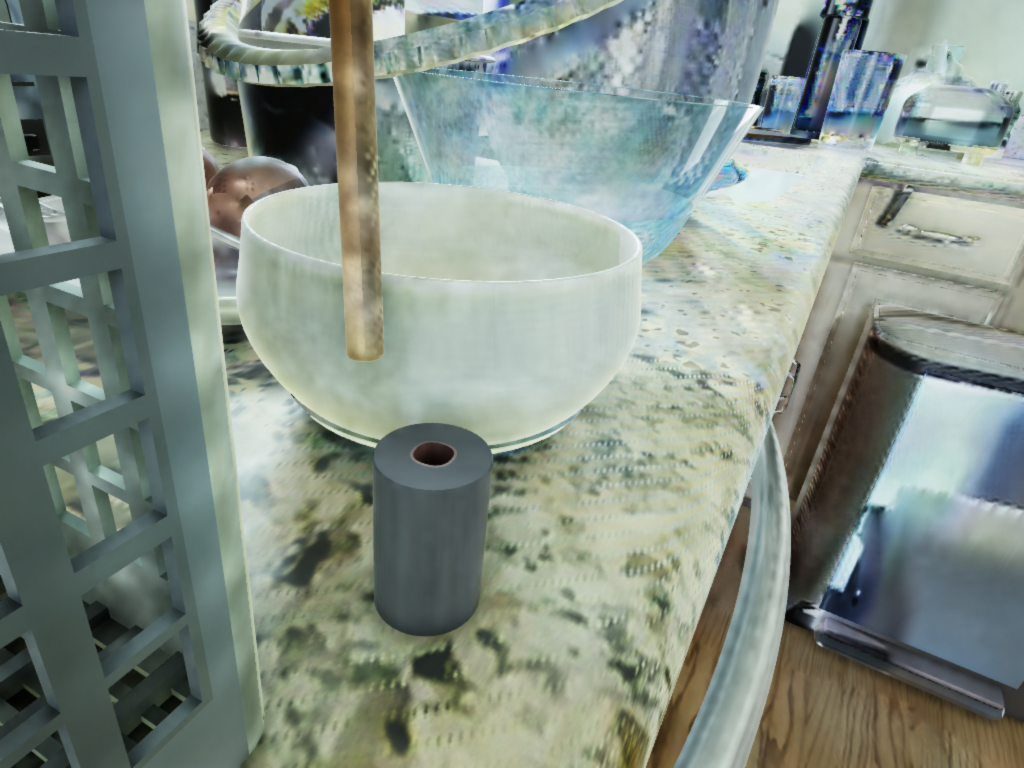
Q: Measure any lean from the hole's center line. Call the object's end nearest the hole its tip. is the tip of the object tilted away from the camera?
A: no

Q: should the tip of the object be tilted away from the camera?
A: yes

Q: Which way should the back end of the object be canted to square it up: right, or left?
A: It should be canted right.

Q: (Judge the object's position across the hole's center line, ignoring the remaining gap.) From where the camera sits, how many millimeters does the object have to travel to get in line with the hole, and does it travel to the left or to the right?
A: 11.0 mm, to the right

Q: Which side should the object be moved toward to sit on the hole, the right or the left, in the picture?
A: right

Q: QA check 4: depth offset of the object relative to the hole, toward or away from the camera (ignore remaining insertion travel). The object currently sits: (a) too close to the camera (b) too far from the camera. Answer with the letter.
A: a
